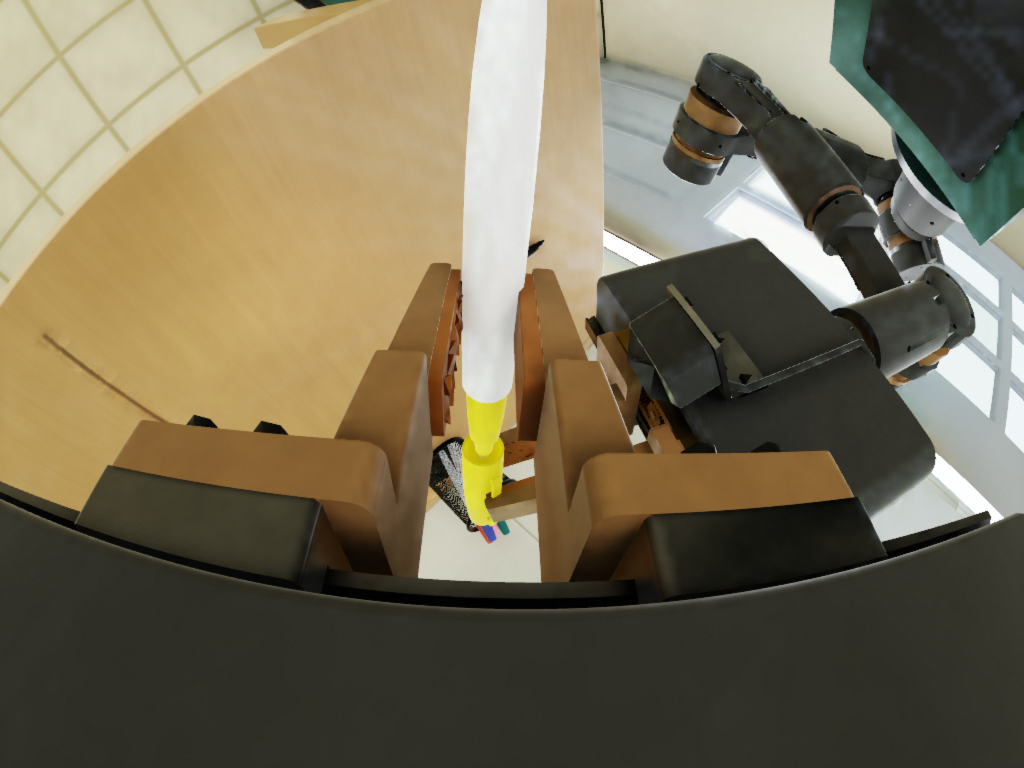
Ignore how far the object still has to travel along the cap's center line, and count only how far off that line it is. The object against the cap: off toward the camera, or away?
toward the camera
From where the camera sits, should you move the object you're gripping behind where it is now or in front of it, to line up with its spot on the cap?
Behind
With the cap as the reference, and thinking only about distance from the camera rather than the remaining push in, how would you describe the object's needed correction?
Further from the camera
